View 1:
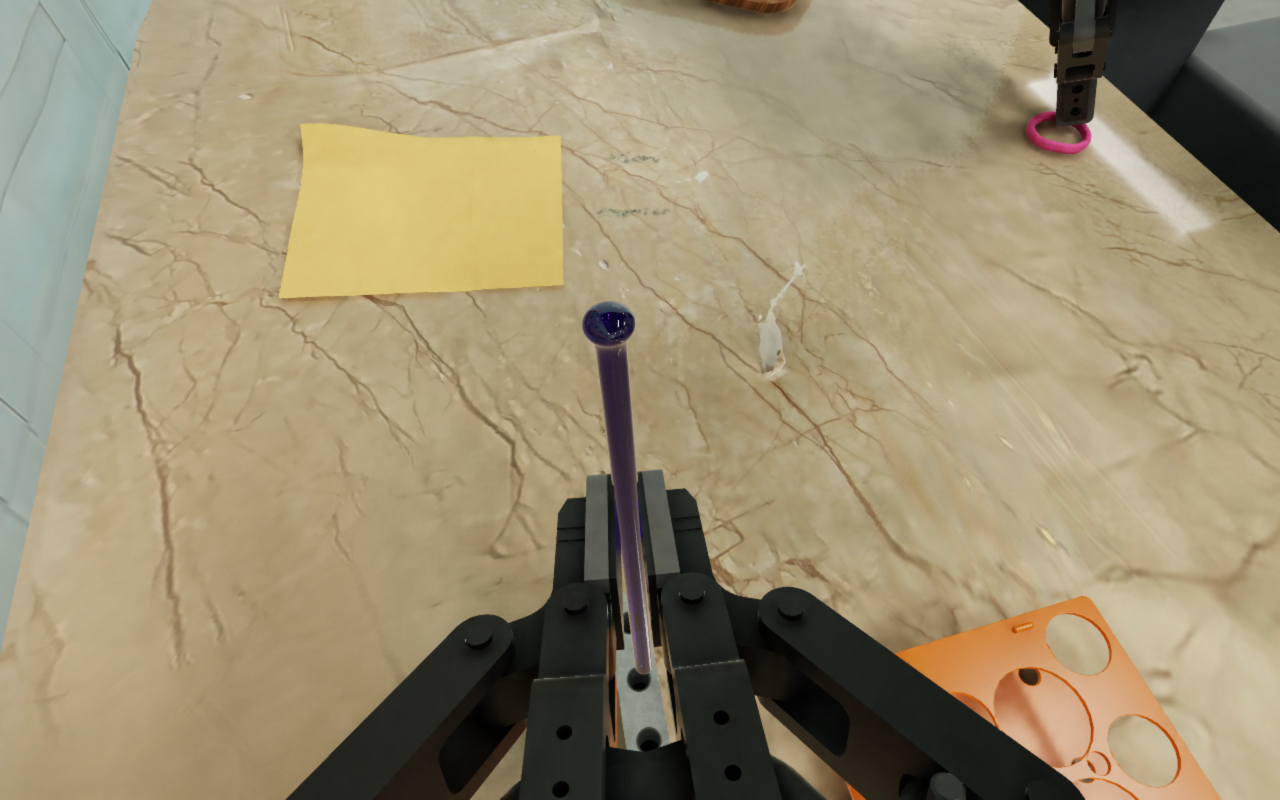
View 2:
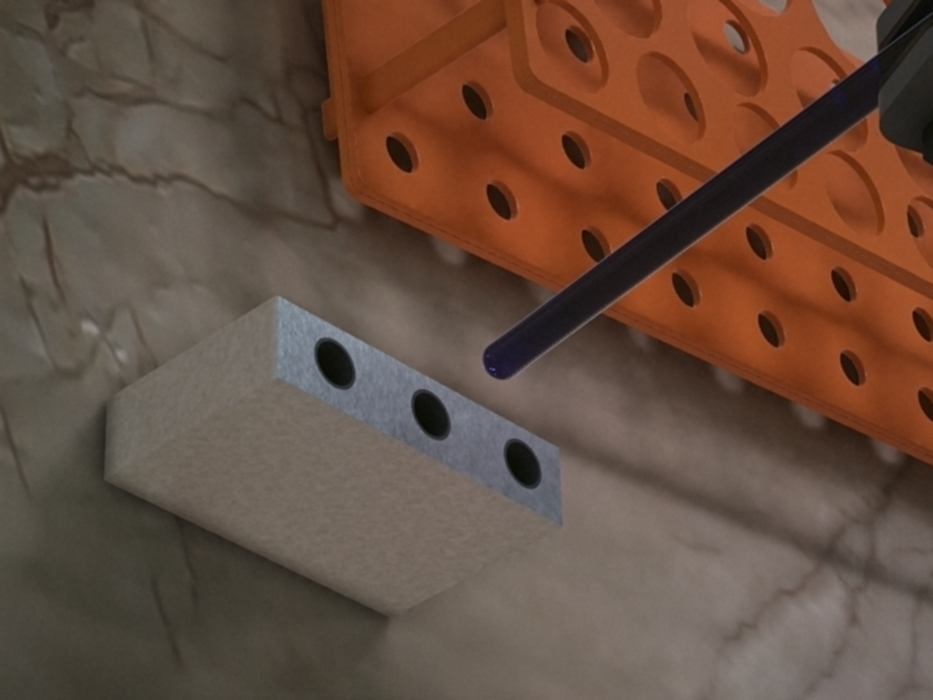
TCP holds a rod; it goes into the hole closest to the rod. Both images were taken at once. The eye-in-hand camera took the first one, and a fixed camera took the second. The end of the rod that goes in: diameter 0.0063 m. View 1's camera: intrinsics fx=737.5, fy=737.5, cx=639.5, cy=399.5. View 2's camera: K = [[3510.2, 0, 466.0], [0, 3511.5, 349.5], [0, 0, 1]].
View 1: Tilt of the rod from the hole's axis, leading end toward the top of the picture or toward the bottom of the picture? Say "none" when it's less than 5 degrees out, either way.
Down
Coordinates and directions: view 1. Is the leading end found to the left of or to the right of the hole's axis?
Right
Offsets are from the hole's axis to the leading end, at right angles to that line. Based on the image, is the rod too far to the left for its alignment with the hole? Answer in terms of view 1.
No
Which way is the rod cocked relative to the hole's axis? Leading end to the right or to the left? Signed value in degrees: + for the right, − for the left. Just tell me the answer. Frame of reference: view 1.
1.4
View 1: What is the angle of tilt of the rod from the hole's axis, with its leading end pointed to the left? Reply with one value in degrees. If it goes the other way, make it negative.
-1.4
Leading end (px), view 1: (644, 668)
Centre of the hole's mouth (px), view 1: (638, 679)
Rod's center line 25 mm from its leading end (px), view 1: (640, 636)
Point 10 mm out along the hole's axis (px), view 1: (638, 671)
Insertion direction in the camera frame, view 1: [0.02, 0.57, 0.82]
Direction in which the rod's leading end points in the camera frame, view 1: [0.05, 0.68, 0.73]
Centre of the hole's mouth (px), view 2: (430, 414)
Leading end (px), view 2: (490, 369)
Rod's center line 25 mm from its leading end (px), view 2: (592, 293)
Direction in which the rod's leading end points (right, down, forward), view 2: [-0.61, 0.46, 0.65]
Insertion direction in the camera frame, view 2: [-0.71, 0.41, 0.57]
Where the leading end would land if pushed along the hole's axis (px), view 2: (430, 402)
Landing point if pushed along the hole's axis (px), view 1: (644, 677)
